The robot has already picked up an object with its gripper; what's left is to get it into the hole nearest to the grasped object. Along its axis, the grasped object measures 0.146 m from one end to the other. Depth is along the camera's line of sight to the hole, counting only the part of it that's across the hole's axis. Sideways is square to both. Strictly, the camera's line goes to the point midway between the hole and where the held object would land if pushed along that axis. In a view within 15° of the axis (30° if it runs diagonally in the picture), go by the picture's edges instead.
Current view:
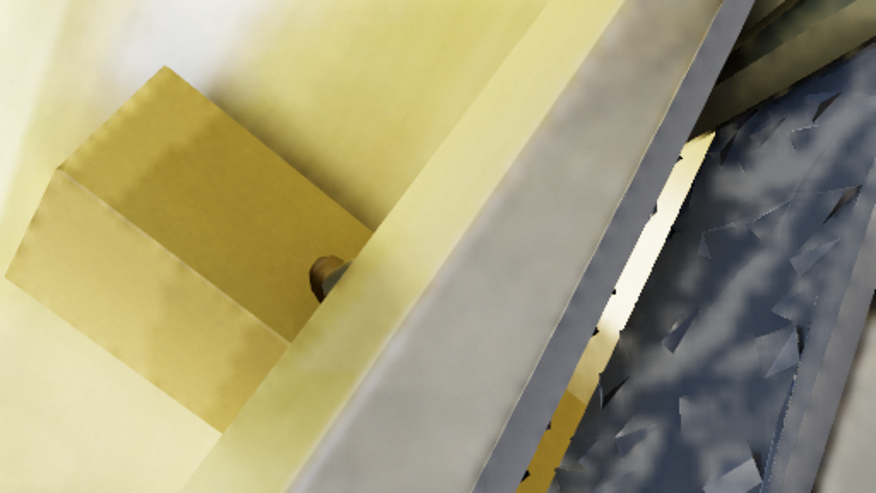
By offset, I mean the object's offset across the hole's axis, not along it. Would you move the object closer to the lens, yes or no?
No

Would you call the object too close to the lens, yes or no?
Yes

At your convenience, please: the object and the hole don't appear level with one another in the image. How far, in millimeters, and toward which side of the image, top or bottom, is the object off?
Toward the bottom, 2 mm

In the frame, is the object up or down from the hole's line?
It's down from the line in the frame.

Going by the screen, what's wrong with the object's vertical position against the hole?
It's low
